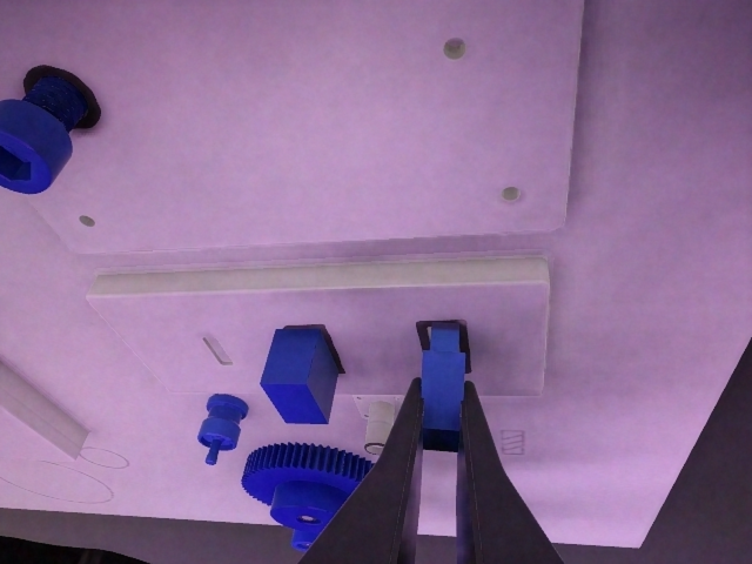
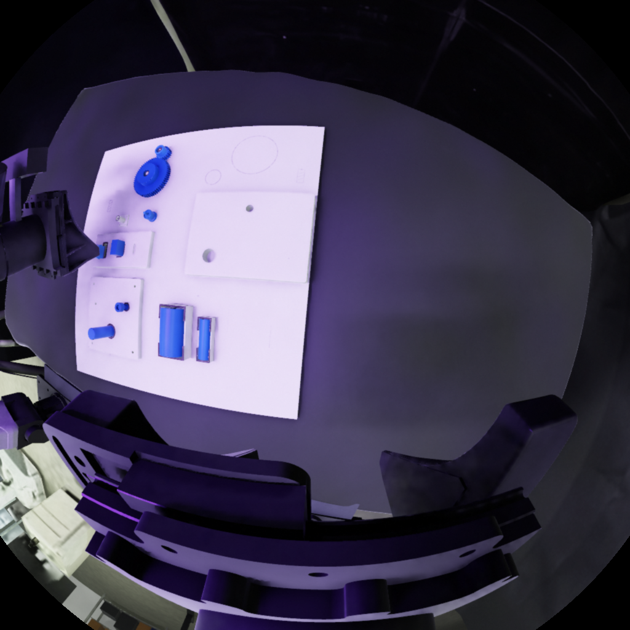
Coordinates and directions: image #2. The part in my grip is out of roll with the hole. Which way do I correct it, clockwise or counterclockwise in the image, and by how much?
Counterclockwise, by 7°.

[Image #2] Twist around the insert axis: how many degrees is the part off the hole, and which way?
7°, clockwise

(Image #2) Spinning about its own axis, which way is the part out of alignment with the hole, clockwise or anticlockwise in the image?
It's out clockwise.

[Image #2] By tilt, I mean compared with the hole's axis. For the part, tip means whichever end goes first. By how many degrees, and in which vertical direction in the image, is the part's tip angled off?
4° up

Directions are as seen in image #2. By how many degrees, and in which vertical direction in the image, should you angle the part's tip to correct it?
4° down

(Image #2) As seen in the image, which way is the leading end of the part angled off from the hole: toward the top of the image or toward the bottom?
top

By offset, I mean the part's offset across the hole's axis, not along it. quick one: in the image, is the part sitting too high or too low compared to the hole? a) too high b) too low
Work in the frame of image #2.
b
